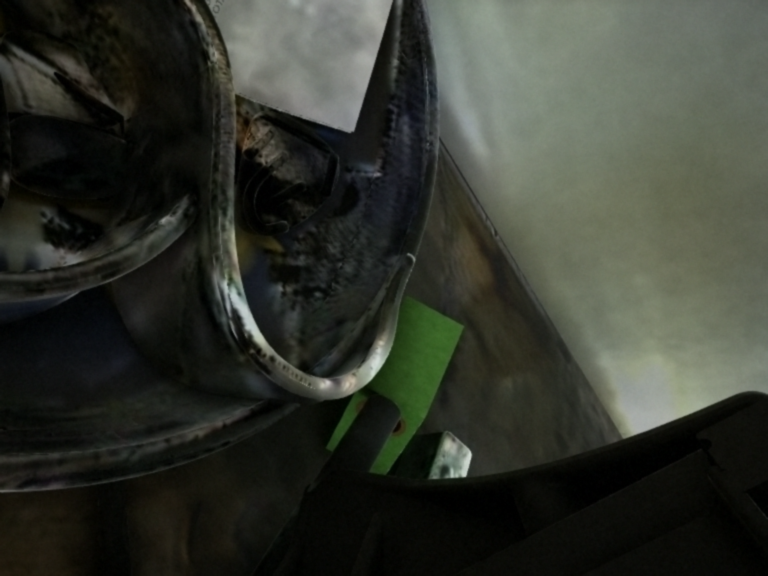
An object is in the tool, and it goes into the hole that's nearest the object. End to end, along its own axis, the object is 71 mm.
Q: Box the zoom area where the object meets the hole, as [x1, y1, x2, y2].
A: [320, 330, 500, 510]
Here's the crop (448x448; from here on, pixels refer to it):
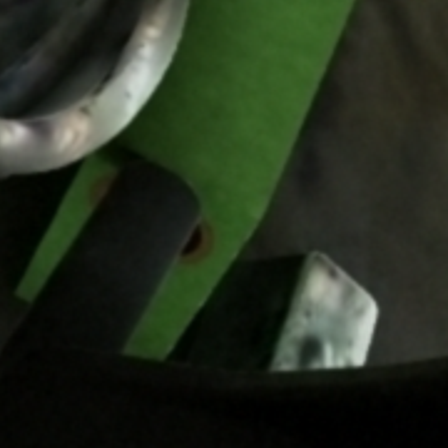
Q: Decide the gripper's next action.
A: Swing the object's back end 4° right and 4° towards the camera, pivoting on its leading end. Shift the object 9.3 mm away from the camera. Then slide it straight in.
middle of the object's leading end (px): (165, 185)
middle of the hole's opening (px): (151, 219)
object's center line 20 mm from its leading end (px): (88, 311)
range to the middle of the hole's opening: 21.7 cm
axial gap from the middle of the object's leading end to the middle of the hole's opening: 1.3 mm
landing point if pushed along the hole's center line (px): (169, 177)
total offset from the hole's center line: 9.3 mm
